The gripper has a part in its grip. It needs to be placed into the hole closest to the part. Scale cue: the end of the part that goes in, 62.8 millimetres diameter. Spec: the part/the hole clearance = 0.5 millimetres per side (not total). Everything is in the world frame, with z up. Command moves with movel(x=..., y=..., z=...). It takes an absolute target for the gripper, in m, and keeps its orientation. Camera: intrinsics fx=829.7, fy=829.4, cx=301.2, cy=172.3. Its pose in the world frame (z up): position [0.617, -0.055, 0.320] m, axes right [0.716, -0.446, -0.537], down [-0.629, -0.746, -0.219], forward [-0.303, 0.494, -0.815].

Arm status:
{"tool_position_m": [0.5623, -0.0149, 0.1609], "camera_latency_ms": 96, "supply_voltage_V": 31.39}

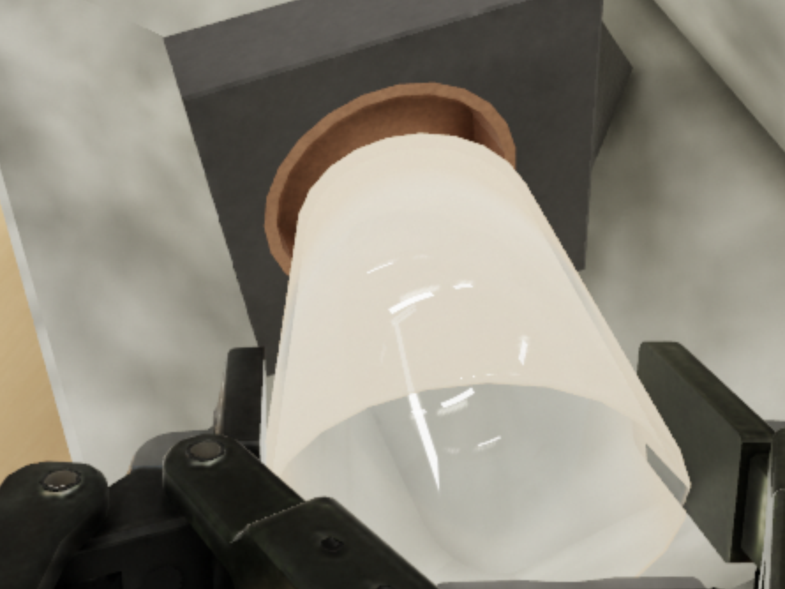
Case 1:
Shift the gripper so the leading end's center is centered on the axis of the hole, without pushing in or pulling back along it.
movel(x=0.5623, y=-0.0149, z=0.1609)
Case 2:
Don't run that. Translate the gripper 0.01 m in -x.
movel(x=0.5523, y=-0.0149, z=0.1609)
